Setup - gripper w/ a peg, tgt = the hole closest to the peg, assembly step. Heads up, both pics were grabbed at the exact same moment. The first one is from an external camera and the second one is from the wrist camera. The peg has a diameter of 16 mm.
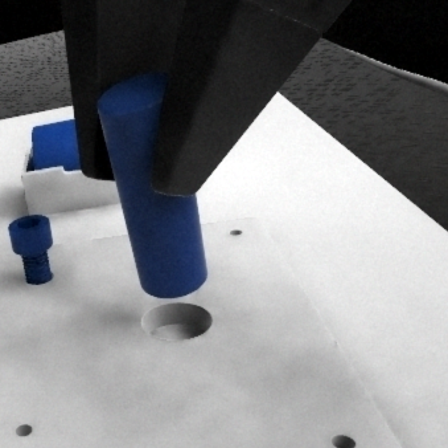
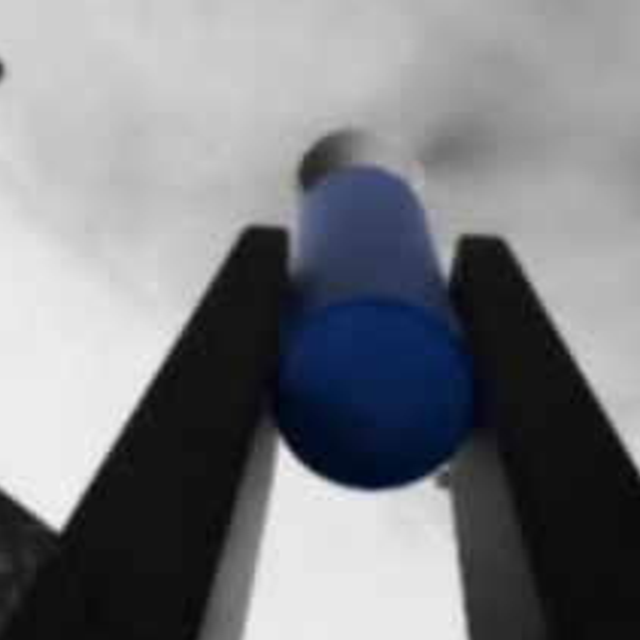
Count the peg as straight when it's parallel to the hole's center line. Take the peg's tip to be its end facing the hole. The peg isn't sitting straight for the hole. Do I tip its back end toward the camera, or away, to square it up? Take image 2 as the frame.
Away
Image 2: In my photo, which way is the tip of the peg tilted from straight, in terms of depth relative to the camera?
Away from the camera
